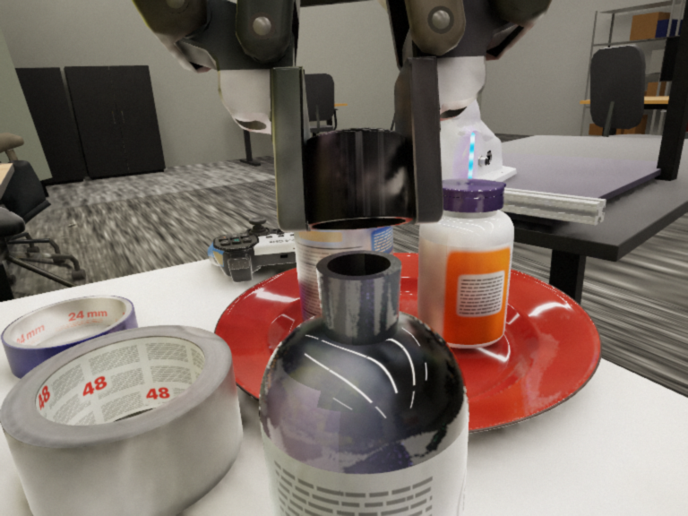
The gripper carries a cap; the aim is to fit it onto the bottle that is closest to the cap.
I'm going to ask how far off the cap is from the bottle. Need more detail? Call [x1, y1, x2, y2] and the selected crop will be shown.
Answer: [230, 80, 480, 330]
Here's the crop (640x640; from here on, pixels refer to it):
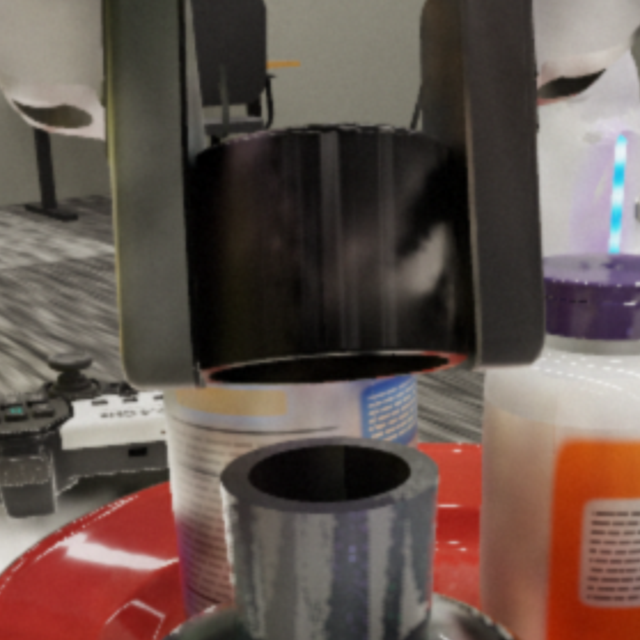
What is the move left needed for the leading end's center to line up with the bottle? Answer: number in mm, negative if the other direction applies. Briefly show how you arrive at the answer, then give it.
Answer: Leading end at (329, 370), bottle at (328, 471)
Gap along the axis ≈ 11.6 mm
Pushed straight on, it lands at (332, 483)
Its miss has a component of 3.5 px right
Scale that way ≈ 9.95 px/mm
Offset = 3.5 / 9.95 = 0.4 mm
Final answer: 0.4
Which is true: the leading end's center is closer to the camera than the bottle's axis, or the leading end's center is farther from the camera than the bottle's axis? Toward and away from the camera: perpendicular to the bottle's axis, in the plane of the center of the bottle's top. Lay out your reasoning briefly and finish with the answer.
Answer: Leading end at (329, 370), bottle at (328, 471)
Gap along the axis ≈ 11.6 mm
Pushed straight on, it lands at (332, 483)
Its miss has a component of 12.1 px closer to the camera
Scale that way ≈ 3.5 px/mm
Offset = 12.1 / 3.5 = 3.5 mm
Final answer: closer
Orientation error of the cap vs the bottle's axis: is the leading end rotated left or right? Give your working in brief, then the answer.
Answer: Leading end at (329, 370)
20 mm back along its center line: (316, 164)
If it were straight, that would be at (321, 157)
The difference has a component of 6.1 px left
At about 10.7 px/mm, that's 6.1 / 10.7 = 0.6 mm
Its top leans asin(0.6 / 20) = 2° that way, so its leading end points right
Final answer: right
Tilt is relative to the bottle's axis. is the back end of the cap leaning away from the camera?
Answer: yes
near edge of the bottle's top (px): (330, 513)
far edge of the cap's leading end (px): (330, 383)
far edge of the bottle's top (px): (327, 436)
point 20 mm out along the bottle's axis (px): (322, 277)
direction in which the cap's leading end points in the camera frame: [0.06, 1.00, -0.03]
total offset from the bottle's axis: 3.5 mm
